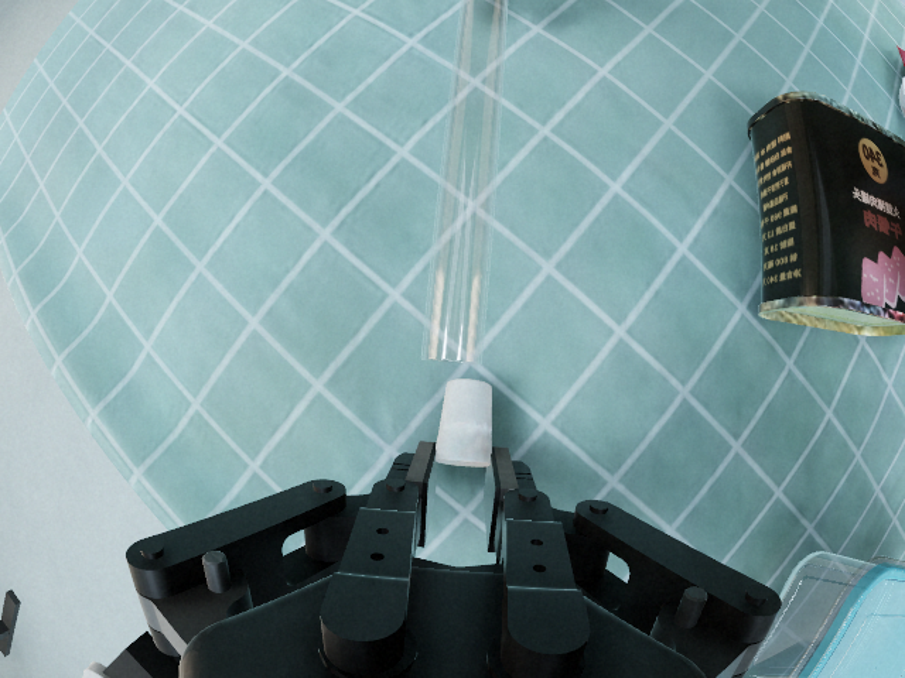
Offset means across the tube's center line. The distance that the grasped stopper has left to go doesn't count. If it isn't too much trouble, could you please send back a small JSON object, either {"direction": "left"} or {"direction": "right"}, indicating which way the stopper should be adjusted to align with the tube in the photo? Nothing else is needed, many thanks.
{"direction": "left"}

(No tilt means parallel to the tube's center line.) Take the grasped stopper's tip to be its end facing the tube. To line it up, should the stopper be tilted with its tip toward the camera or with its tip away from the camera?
Tilt it 19° with its tip toward the camera.

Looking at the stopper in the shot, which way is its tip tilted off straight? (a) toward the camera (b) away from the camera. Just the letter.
b

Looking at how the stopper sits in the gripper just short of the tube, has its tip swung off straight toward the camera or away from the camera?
Its tip has swung 19° away from the camera.
